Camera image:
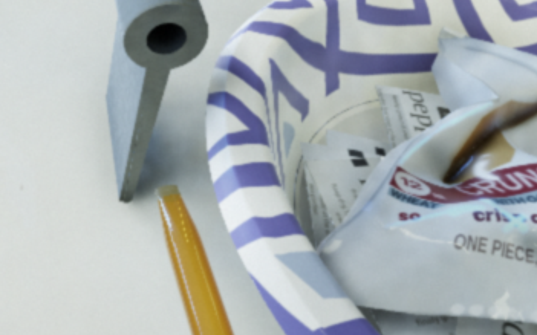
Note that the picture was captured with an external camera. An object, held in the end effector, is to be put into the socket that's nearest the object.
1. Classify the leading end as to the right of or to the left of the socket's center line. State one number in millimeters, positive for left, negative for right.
+6.0
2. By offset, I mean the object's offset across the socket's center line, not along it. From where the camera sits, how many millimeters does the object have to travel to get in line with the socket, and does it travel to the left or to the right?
6.0 mm, to the right
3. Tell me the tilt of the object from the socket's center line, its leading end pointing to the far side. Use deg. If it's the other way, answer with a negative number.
-1
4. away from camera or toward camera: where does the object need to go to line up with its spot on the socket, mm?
toward camera, 7.8 mm
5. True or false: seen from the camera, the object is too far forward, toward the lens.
False
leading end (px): (166, 188)
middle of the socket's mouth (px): (166, 38)
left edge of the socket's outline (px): (146, 43)
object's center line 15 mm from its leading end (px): (192, 272)
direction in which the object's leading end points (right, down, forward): [-0.26, -0.65, 0.72]
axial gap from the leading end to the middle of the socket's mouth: 27.4 mm
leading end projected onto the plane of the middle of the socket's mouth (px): (143, 74)
